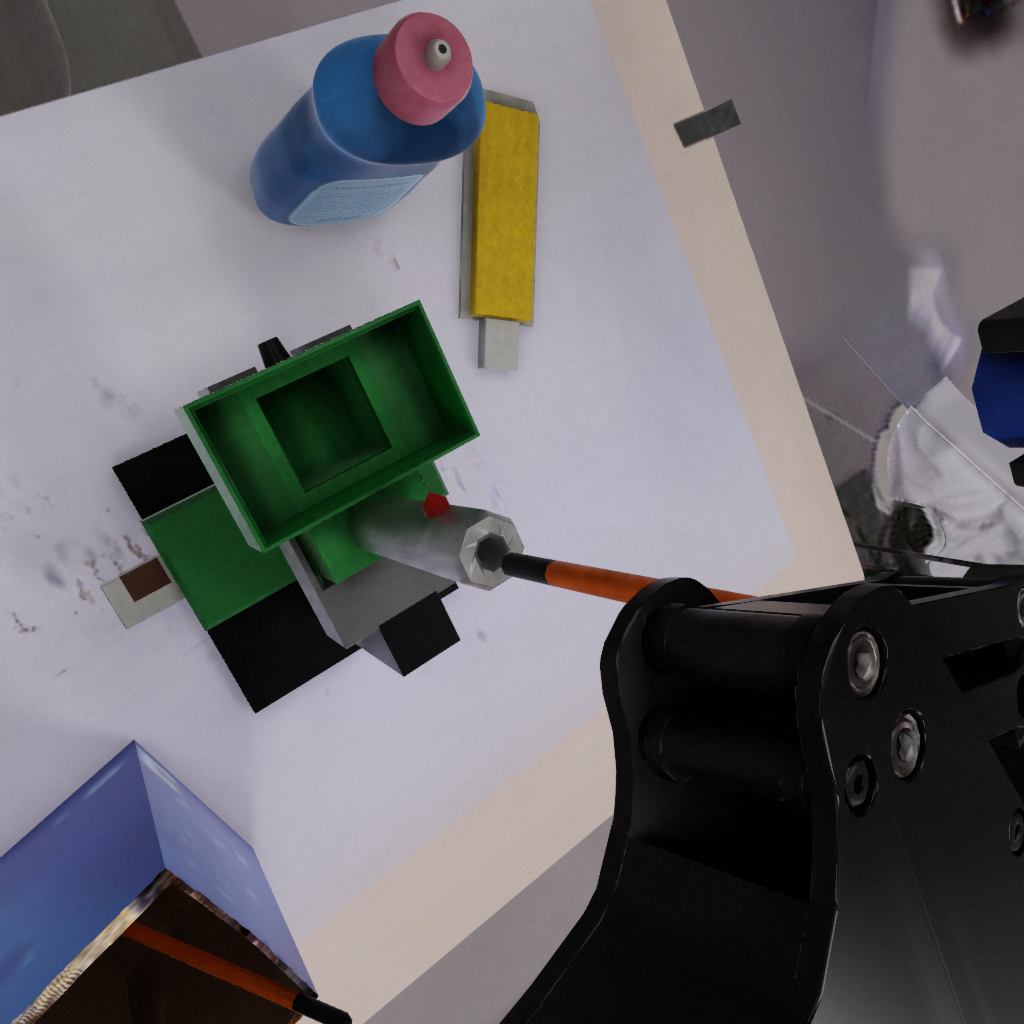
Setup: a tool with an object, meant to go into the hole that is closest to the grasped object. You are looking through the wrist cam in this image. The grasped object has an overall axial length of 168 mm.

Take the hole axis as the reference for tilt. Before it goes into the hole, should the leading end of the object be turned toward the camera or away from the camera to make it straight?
away
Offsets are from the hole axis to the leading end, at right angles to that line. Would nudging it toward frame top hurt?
No
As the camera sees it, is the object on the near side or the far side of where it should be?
the far side
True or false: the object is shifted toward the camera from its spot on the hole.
False
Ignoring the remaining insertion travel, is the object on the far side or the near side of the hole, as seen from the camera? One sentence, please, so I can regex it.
It is on the far side.
